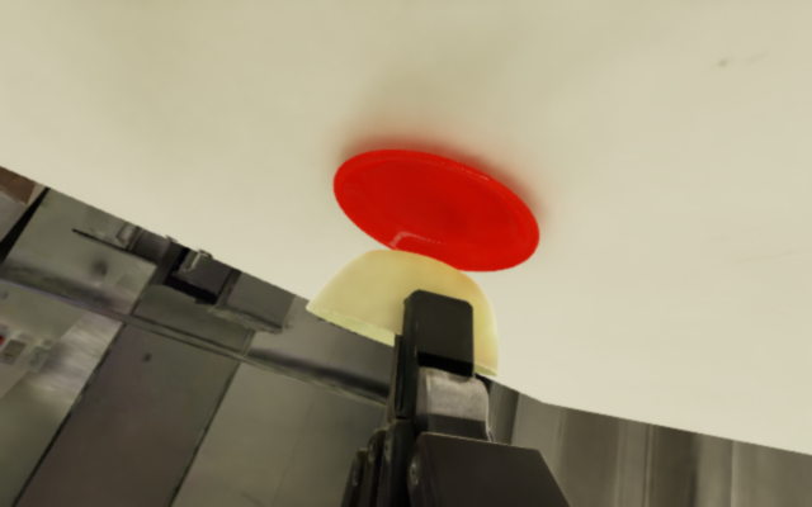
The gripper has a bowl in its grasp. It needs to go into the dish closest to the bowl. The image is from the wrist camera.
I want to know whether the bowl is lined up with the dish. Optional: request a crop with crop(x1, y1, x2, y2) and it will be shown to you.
crop(280, 70, 660, 450)
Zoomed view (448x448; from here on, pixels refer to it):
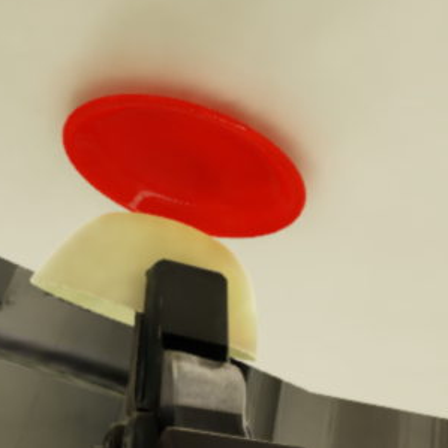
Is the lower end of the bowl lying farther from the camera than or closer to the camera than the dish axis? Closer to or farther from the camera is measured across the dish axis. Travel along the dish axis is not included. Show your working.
Leading end at (172, 231), dish at (176, 179)
Gap along the axis ≈ 22.8 mm
Pushed straight in, it lands at (189, 179)
Its miss has a component of 4.4 px closer to the camera
Scale that way ≈ 1.18 px/mm
Offset = 4.4 / 1.18 = 3.7 mm
=> Closer
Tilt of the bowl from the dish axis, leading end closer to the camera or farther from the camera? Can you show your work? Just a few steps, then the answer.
If it were straight, the bowl would be seen about 69° from end-on
It's seen about 74° from end-on
Its back end leans 74 - 69 = 5° farther from the camera, so its leading end points closer to the camera
=> Closer
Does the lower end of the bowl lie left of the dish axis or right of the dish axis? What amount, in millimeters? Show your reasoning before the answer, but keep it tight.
Leading end at (172, 231), dish at (176, 179)
Gap along the axis ≈ 22.8 mm
Pushed straight in, it lands at (189, 179)
Its miss has a component of 12.6 px right
Scale that way ≈ 2.56 px/mm
Offset = 12.6 / 2.56 = 4.9 mm
=> Right, 4.9 mm
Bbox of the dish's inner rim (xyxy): [71, 106, 290, 229]
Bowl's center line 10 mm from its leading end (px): (164, 256)
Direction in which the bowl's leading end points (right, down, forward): [0.32, -0.90, 0.28]
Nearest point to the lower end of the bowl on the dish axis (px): (158, 230)
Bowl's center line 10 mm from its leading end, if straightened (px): (164, 256)
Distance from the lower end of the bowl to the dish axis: 6.2 mm
